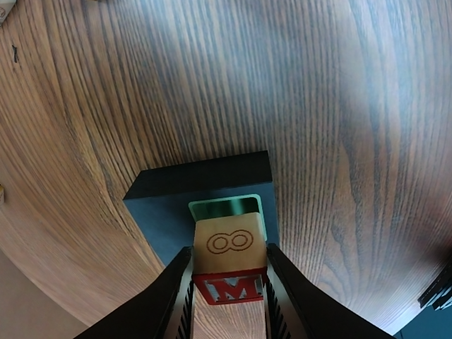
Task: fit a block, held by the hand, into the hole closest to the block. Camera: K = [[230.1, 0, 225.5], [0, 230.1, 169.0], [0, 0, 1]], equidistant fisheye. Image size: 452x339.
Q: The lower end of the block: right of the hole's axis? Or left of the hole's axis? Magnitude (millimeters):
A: right, 1.9 mm
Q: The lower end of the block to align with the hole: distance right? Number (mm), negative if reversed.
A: -1.9
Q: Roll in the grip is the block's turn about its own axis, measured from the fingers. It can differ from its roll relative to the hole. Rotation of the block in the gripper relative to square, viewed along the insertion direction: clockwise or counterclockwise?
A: Counterclockwise
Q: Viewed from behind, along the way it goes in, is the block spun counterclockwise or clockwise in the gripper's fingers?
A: counterclockwise
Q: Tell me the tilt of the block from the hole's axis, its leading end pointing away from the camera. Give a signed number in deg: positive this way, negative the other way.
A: 0
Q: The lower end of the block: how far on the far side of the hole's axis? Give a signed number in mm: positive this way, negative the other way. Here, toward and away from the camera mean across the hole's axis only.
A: 1.4
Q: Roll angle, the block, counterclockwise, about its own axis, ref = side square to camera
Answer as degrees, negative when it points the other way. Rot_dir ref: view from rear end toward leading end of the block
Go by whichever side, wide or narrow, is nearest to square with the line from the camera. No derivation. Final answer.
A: 8
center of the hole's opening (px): (229, 223)
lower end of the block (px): (232, 236)
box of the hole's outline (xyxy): [190, 196, 264, 245]
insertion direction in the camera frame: [0.07, -0.54, 0.84]
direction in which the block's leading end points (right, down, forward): [-0.02, -0.55, 0.84]
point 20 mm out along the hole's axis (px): (227, 255)
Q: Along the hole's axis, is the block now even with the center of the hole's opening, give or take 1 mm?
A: no
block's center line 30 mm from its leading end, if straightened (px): (228, 289)
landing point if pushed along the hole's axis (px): (233, 226)
